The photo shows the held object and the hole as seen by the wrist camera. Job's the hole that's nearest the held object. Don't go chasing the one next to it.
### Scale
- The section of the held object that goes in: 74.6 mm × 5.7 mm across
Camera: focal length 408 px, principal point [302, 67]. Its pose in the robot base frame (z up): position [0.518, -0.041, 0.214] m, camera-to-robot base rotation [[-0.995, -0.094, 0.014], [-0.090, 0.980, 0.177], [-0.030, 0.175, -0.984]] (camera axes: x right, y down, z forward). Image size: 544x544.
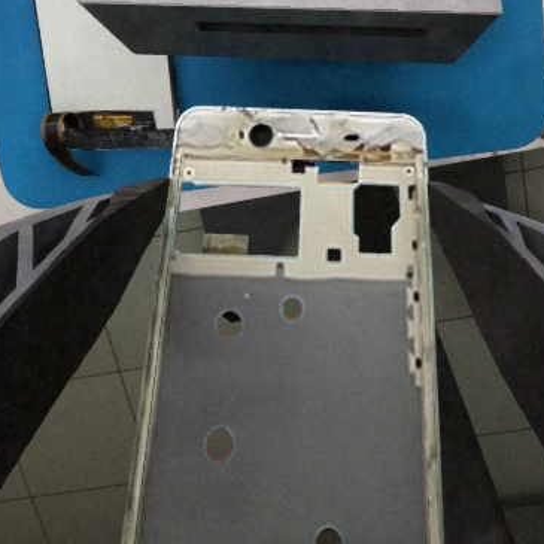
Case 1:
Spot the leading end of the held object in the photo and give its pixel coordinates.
[302, 110]
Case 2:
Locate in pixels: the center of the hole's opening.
[312, 29]
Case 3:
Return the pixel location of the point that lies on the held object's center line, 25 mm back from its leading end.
[298, 196]
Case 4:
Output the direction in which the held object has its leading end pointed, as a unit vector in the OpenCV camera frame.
[0.04, -0.96, 0.29]
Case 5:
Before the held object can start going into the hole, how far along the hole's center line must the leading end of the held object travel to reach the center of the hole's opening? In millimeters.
27.3 mm
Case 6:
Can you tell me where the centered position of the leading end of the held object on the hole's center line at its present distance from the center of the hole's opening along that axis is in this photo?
[309, 110]
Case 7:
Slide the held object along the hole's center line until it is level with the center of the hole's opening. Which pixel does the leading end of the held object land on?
[305, 30]
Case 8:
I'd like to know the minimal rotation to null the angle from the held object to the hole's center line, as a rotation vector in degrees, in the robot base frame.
[3, 0, 0]
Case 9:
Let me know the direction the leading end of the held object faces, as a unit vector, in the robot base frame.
[0.05, -0.89, -0.46]
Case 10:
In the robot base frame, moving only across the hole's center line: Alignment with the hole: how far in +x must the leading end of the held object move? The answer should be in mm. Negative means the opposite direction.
-2.3
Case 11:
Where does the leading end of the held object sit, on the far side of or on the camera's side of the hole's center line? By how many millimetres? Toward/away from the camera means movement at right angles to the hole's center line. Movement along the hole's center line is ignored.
0.5 mm to the far side
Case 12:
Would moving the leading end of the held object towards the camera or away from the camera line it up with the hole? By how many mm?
0.5 mm towards
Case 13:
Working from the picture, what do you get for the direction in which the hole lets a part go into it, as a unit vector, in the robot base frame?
[0.05, -0.86, -0.50]
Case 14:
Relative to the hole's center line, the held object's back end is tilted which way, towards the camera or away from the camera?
away
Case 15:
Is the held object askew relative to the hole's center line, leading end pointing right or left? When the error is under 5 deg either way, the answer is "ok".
ok
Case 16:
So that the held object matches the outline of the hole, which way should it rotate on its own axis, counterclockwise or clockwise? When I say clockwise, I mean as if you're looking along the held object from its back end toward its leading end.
counterclockwise
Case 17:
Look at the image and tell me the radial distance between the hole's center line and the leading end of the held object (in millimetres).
2.4
